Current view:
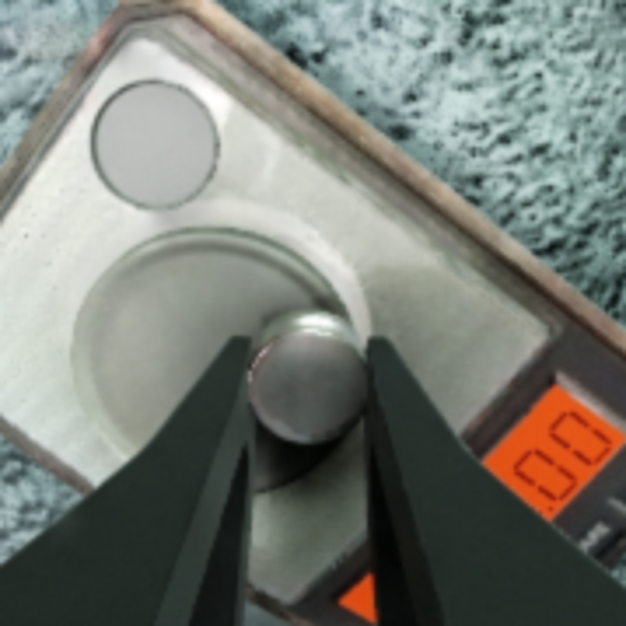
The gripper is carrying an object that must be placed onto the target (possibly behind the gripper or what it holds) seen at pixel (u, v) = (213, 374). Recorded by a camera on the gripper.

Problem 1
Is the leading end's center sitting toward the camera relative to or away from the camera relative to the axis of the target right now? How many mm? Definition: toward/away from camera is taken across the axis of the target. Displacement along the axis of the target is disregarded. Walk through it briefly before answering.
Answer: Leading end at (310, 363), target at (213, 374)
Gap along the axis ≈ 3.6 mm
Pushed straight on, it lands at (310, 353)
Its miss has a component of 38.3 px toward the camera
Scale that way ≈ 5.91 px/mm
Offset = 38.3 / 5.91 = 6.5 mm
=> Toward, 6.5 mm
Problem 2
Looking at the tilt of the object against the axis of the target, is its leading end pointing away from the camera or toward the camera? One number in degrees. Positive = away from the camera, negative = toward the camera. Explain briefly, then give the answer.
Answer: If it were straight, the object would be seen about 24° from end-on
It's seen about 19° from end-on
Its back end leans 24 - 19 = 5° toward the camera, so its leading end points away from the camera
=> 5
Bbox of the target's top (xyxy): [70, 232, 361, 496]
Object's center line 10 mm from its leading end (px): (308, 387)
